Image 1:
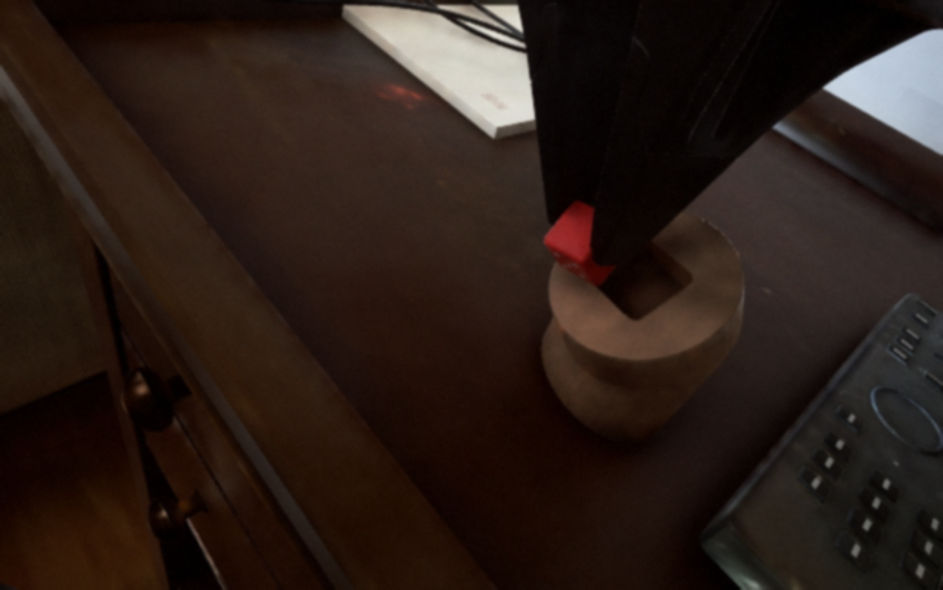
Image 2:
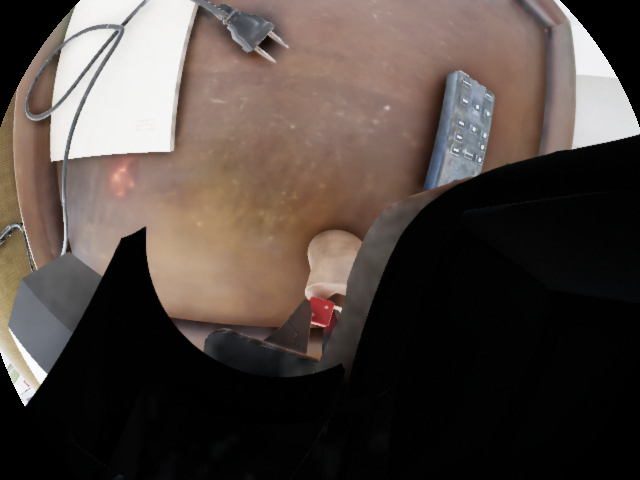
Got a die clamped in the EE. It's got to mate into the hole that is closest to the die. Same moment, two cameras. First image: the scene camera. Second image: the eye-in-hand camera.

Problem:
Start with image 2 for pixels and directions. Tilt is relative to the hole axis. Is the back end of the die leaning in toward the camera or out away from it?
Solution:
away
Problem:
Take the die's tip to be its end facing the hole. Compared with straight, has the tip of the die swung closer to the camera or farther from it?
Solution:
closer
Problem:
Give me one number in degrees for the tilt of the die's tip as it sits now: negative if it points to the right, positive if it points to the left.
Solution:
-3°
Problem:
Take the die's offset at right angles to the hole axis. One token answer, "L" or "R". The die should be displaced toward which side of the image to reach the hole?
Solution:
R
